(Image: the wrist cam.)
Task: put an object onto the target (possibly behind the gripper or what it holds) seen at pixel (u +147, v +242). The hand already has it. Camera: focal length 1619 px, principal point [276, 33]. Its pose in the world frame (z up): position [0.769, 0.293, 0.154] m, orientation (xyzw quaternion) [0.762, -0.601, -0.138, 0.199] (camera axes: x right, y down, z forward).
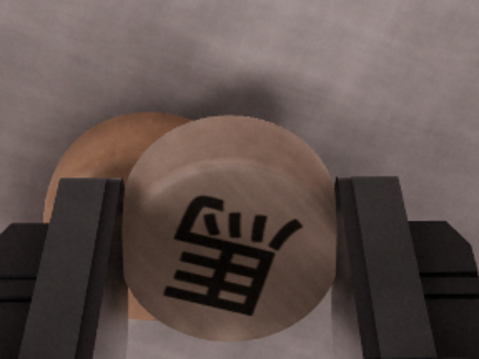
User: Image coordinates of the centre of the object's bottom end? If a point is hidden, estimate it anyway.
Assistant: [229, 203]

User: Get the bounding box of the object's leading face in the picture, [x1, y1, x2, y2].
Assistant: [123, 112, 335, 290]

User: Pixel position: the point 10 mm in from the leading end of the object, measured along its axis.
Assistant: [229, 254]

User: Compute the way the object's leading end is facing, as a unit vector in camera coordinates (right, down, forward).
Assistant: [-0.03, -0.46, 0.89]

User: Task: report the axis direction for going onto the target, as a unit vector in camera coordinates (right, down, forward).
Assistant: [-0.03, -0.47, 0.88]

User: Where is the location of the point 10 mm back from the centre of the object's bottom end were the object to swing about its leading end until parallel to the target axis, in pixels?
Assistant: [230, 255]

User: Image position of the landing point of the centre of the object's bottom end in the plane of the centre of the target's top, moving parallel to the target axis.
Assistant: [229, 189]

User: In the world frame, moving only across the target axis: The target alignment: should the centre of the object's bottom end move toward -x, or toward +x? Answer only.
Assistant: -x

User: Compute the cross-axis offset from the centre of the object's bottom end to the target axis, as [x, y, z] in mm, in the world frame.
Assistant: [-9.4, 7.8, 0.0]

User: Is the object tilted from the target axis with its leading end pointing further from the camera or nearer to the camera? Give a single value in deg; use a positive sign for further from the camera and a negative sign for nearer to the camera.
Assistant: 1

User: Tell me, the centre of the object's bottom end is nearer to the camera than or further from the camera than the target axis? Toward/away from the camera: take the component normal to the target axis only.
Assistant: Nearer

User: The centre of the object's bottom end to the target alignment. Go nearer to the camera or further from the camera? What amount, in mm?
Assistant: 7.8 mm further

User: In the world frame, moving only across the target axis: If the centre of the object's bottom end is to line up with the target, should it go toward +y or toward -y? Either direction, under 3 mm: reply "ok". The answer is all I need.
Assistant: +y

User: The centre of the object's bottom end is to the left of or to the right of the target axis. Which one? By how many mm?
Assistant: 9.4 mm right

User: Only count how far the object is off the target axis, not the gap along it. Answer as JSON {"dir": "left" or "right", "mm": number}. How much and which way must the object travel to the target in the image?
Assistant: {"dir": "left", "mm": 9.4}

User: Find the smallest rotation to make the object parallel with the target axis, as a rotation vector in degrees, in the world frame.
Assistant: [0, -1, 0]
